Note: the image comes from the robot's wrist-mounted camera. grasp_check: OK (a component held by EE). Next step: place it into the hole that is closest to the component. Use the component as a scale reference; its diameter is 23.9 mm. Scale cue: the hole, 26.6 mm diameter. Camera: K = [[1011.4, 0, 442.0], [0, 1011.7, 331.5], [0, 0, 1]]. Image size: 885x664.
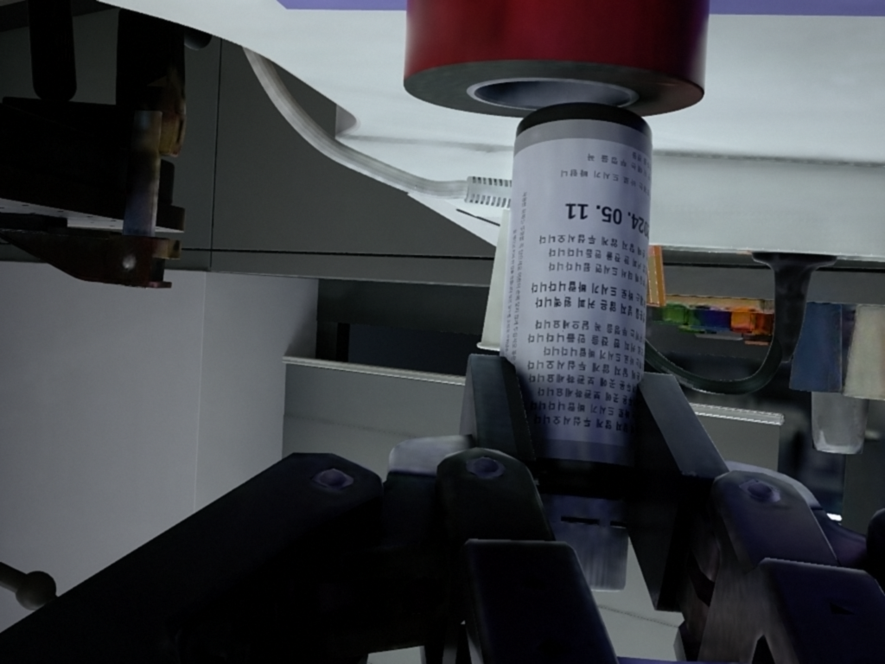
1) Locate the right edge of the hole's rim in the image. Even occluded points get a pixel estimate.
(630, 98)

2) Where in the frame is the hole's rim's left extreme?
(474, 93)

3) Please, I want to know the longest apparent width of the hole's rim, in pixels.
154 px

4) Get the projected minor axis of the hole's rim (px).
29 px

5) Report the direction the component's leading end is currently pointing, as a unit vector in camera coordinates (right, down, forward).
[0.08, -0.98, 0.20]

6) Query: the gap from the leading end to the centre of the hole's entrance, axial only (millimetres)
4.9 mm

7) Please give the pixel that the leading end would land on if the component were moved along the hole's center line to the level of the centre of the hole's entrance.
(585, 98)

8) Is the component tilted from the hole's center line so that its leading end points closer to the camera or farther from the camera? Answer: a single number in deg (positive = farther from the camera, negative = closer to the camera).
15

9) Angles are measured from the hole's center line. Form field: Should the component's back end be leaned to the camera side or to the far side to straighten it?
The back end should be leaned 15° to the far side.

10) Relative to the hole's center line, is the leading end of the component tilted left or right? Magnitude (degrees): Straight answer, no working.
0 degrees
